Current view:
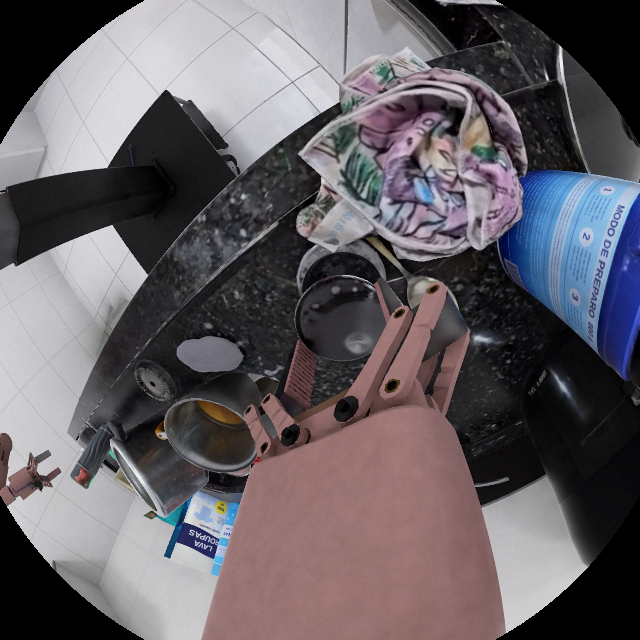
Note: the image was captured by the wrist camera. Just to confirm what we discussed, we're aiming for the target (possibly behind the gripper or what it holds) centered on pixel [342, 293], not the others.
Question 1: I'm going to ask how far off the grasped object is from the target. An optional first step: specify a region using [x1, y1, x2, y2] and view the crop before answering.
[260, 210, 420, 370]
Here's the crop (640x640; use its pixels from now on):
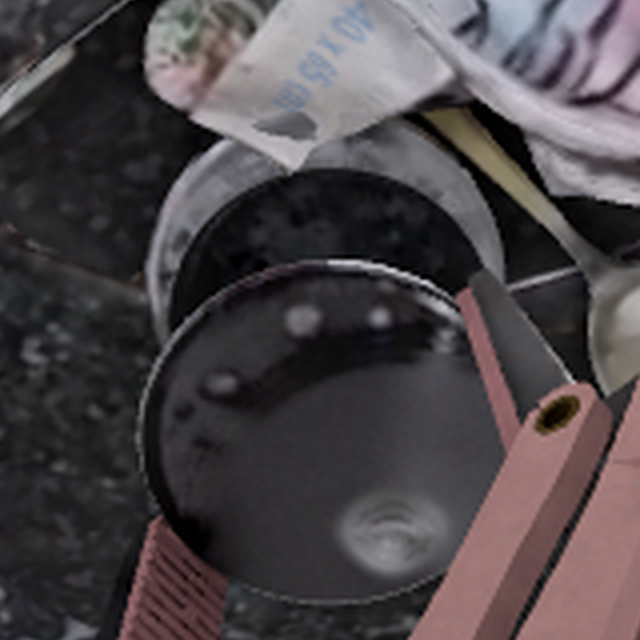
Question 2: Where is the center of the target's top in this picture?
(331, 333)
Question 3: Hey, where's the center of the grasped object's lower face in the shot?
(331, 441)
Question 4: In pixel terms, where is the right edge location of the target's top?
(495, 334)
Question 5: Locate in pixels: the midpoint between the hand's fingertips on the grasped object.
(334, 425)
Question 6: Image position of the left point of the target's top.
(167, 335)
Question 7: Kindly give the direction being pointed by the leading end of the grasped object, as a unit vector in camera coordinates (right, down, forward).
[0.06, -0.49, 0.87]
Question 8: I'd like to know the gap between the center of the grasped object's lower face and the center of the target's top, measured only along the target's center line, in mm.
34.4 mm
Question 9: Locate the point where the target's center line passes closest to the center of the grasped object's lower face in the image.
(331, 411)
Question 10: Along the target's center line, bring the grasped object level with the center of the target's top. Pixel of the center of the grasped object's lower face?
(331, 360)
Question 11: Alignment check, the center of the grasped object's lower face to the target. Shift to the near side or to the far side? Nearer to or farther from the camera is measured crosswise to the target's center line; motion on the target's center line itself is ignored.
Near side
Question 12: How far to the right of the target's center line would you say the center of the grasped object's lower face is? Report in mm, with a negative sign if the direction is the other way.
-0.1
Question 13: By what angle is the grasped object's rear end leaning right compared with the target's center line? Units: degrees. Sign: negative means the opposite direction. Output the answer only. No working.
0.9
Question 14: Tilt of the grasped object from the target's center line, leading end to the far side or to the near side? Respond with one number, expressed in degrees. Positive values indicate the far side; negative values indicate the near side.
0.6
